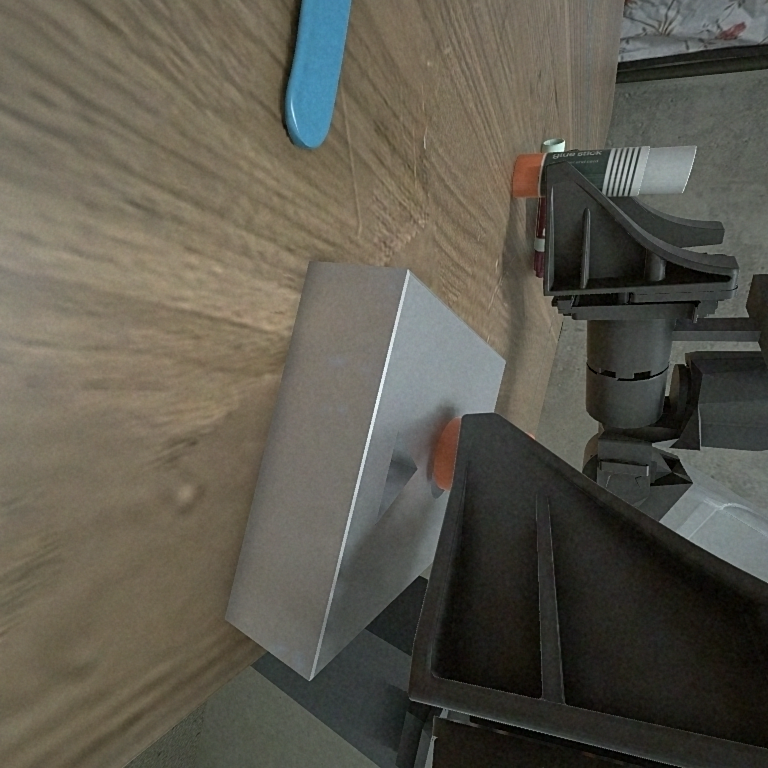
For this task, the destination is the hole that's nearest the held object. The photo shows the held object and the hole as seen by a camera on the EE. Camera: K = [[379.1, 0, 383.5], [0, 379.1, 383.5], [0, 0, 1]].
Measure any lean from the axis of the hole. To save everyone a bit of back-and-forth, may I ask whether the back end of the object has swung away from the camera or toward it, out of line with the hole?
Toward

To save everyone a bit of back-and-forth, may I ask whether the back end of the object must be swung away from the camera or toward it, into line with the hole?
Away

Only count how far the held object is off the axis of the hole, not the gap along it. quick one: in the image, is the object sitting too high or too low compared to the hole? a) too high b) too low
a

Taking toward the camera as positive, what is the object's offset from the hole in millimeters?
13.2 mm

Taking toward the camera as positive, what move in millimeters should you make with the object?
-13.2 mm

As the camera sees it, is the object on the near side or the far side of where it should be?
the near side
